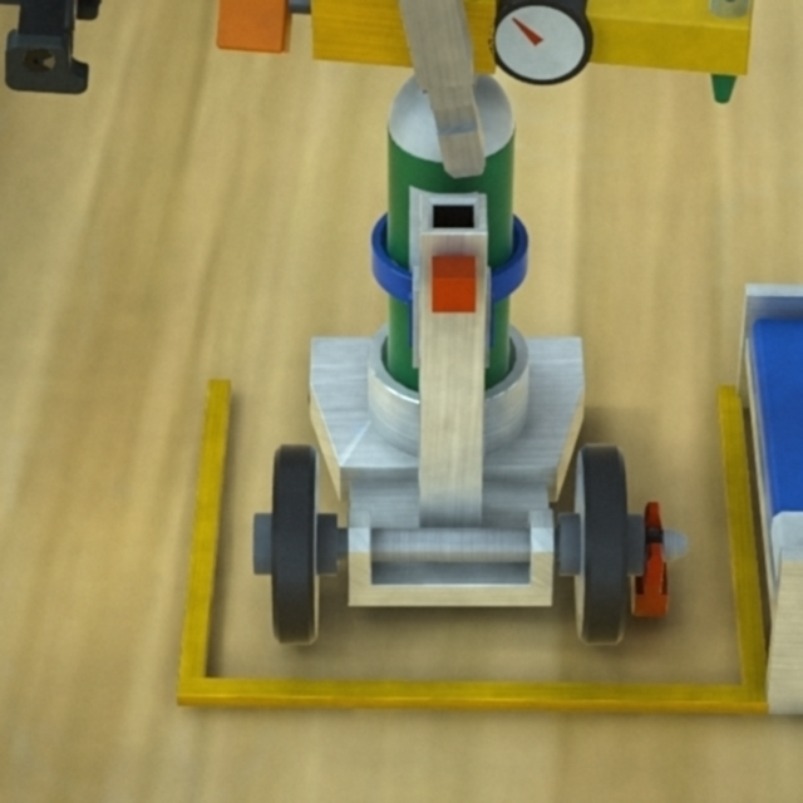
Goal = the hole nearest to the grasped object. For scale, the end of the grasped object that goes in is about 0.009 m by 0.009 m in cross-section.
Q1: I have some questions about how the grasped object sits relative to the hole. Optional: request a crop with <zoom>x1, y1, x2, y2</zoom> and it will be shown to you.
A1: <zoom>360, 20, 590, 250</zoom>
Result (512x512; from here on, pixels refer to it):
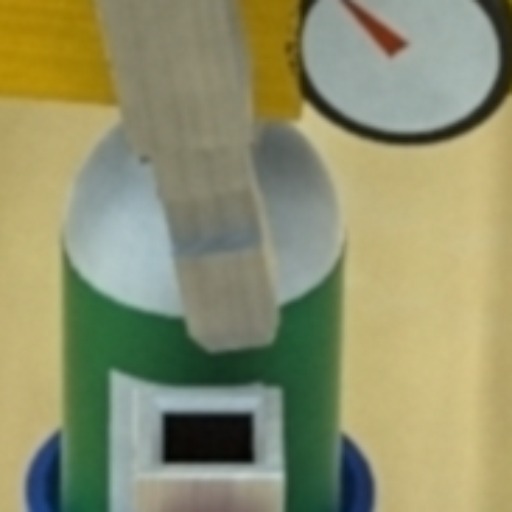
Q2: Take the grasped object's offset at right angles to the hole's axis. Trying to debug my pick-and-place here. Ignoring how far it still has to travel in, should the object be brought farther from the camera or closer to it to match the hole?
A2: Closer
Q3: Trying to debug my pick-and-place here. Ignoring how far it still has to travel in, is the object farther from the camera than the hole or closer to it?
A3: Farther
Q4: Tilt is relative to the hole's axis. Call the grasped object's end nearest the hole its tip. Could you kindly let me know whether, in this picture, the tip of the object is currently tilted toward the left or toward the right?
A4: The tip is tilted toward the right.
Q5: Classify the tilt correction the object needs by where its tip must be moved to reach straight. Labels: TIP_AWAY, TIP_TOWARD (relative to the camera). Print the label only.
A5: TIP_TOWARD
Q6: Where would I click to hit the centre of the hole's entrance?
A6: [208, 430]
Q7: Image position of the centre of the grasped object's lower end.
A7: [238, 327]
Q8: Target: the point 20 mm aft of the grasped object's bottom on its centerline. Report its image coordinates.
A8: [207, 184]
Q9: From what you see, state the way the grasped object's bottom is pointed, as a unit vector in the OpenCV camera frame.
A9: [0.17, 0.64, 0.75]
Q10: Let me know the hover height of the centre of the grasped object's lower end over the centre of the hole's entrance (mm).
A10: 11.3
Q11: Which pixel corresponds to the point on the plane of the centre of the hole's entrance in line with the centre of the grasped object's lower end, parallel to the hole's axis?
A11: [237, 418]
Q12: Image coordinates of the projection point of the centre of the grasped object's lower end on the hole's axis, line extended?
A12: [209, 340]
